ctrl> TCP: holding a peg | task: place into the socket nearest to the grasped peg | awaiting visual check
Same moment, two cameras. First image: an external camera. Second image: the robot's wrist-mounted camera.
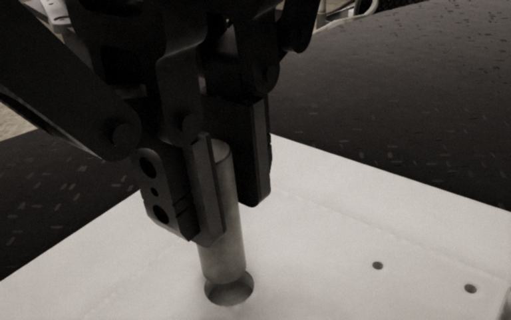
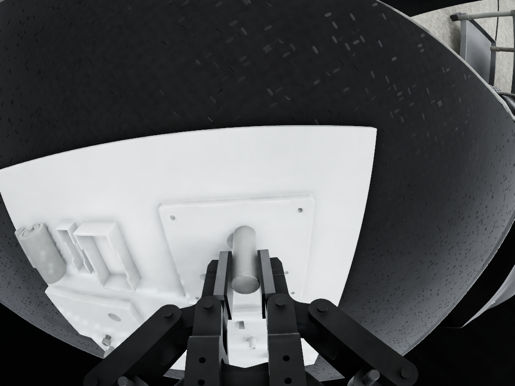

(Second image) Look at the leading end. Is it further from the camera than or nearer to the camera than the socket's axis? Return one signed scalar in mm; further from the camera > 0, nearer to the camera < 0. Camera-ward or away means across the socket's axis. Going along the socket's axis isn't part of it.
-7
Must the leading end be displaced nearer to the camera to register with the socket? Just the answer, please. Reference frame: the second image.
No
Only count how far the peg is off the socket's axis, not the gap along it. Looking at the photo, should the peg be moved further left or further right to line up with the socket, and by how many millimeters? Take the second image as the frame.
Further left, 5 mm
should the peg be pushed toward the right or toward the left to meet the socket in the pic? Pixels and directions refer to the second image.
toward the left
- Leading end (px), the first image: (224, 267)
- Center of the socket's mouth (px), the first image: (229, 285)
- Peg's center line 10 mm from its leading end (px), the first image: (220, 247)
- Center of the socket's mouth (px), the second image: (238, 241)
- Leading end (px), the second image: (244, 234)
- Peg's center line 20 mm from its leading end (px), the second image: (244, 252)
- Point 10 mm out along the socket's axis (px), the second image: (238, 250)
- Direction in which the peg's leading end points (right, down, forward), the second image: [-0.05, -0.41, 0.91]
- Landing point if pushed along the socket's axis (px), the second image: (244, 234)
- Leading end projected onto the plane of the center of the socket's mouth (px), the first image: (224, 268)
